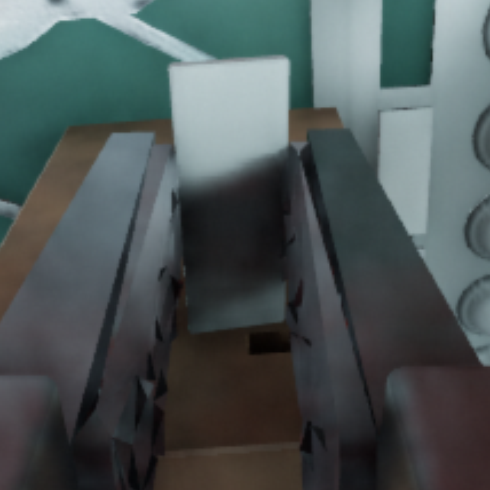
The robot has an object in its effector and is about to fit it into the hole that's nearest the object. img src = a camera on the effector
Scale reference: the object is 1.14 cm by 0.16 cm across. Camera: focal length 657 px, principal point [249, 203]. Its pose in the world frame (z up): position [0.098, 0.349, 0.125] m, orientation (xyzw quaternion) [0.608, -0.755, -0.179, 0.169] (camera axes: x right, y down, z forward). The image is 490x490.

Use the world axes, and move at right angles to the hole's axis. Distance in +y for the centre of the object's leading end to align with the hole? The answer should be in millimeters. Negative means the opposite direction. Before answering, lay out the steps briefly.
Move right ≈ 7.7 mm, along [-0.14, -0.99, 0.02]
Move away from the camera ≈ -3.1 mm, along [0.00, -0.02, -1.00]
y: 7.7 × -0.99 + -3.1 × -0.02 = -7.6 mm
Answer: -7.6

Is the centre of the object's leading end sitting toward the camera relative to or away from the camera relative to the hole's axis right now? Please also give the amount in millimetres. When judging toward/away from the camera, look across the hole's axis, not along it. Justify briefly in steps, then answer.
Leading end at [236, 324], hole at [304, 339]
Gap along the axis ≈ 0.3 mm
Pushed straight in, it lands at [237, 326]
Its miss has a component of 17.4 px away from the camera
Scale that way ≈ 5.61 px/mm
Offset = 17.4 / 5.61 = 3.1 mm
Answer: Away, 3.1 mm

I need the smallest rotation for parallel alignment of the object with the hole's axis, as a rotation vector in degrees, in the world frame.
[0, 1, 3]

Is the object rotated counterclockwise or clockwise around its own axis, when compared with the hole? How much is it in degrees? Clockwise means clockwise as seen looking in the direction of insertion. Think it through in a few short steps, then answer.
Across its leading end, its midline runs from [188, 331] to [283, 318]
Matched to the hole, that would run from [188, 326] to [284, 323]
So it's rolled about 9° counterclockwise
Answer: Counterclockwise, 9 deg

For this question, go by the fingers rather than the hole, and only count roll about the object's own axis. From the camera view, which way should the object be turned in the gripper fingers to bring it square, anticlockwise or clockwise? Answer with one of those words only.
clockwise

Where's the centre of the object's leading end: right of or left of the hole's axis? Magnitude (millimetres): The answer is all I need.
Left, 7.7 mm

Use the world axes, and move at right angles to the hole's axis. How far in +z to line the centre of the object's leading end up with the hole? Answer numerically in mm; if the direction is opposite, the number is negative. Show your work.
Move right ≈ 7.7 mm, along [-0.14, -0.99, 0.02]
Move away from the camera ≈ -3.1 mm, along [0.00, -0.02, -1.00]
z: 7.7 × 0.02 + -3.1 × -1.0 = 3.3 mm
Answer: 3.3

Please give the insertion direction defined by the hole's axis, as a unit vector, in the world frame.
[-0.99, 0.14, 0.00]

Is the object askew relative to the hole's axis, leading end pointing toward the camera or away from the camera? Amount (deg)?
Away, 1 deg
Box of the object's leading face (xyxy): [188, 314, 285, 335]
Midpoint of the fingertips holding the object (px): [232, 202]
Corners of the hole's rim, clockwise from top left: [245, 333], [360, 325], [366, 346], [246, 355]
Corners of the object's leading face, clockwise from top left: [188, 326], [282, 314], [285, 322], [189, 335]
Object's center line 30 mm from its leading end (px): [229, 81]
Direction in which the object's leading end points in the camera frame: [0.01, 0.87, 0.50]
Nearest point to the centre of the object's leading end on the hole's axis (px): [304, 337]
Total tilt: 3 deg
